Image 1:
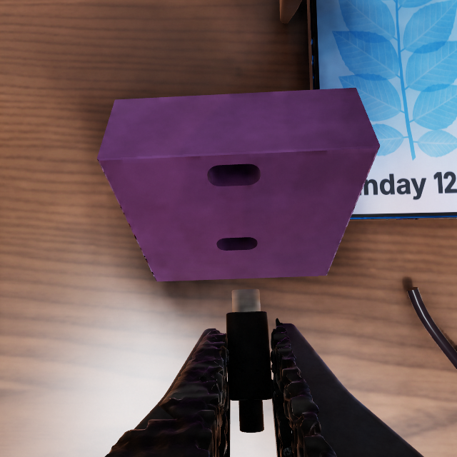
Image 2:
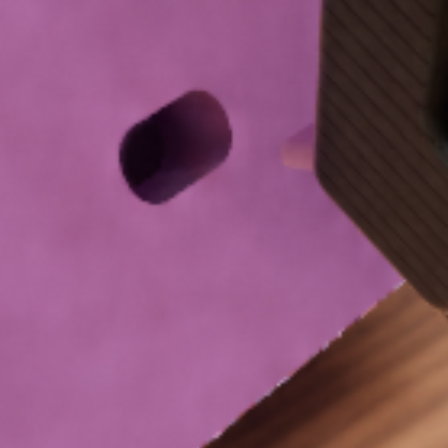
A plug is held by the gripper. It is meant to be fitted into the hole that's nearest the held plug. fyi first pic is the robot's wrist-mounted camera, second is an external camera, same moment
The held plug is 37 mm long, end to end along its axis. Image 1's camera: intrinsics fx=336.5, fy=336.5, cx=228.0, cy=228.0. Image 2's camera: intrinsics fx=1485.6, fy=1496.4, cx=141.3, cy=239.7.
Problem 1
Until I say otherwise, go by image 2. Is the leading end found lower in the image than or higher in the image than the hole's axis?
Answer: Lower

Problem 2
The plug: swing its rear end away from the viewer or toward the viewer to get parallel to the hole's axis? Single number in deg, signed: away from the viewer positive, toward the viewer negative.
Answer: -5

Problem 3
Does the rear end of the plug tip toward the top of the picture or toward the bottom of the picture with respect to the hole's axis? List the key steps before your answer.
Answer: Leading end at [312, 135]
10 mm back along its center line: [408, 150]
If it were straight, that would be at [399, 120]
The difference has a component of 31.2 px toward the bottom of the picture
At about 13.07 px/mm, that's 31.2 / 13.07 = 2.4 mm
Its rear end leans asin(2.4 / 10) = 14° that way, so its leading end points toward the top of the picture
Answer: Down

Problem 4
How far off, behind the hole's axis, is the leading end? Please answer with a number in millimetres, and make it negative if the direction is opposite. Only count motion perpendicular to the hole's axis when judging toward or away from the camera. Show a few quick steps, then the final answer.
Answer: Image 2: leading end at [312, 135], hole at [177, 146]
Image 1: leading end at [245, 289], hole at [237, 244]
Let g be the gap along the axis, d the offset away from image 2's camera, and s the offset downward in image 2
s ≈ 1.1 mm
In image 2 it looks 11.1 mm out along the axis: 0.6 g + 0.8 d - 0.01 s = 11.1
In image 1 it looks 2.0 mm across the axis (right is positive): 0.95 d - 0.32 s = 2.0
Solving: g = 15.2 mm, d = 2.5 mm
Answer: 2.5
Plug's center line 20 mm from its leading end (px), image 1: [248, 362]
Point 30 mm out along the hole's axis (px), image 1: [240, 337]
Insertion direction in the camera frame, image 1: [-0.02, -0.81, 0.58]
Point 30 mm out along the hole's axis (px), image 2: [419, 101]
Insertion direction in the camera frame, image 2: [-0.57, 0.06, 0.82]
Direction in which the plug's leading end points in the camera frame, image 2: [-0.66, -0.17, 0.73]
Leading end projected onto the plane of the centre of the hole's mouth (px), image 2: [201, 154]
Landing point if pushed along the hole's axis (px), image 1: [243, 246]
